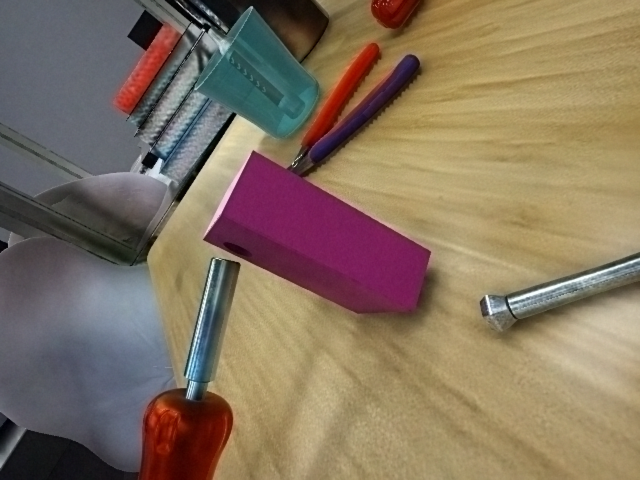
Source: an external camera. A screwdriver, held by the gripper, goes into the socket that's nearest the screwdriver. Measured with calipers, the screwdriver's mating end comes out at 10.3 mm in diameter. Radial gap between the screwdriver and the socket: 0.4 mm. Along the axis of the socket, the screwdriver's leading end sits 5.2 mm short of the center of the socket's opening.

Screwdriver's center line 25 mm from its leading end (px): [209, 332]
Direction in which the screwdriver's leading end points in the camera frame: [0.19, -0.97, 0.13]
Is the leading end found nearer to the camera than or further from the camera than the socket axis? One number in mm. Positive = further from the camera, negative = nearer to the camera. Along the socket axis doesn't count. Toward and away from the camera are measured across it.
-0.7
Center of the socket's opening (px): [237, 249]
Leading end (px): [226, 260]
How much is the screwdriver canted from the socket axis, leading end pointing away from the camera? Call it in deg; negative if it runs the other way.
-10
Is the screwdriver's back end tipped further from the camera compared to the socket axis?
Yes
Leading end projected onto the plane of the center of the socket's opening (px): [232, 246]
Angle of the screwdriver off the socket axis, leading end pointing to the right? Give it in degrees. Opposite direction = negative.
-12
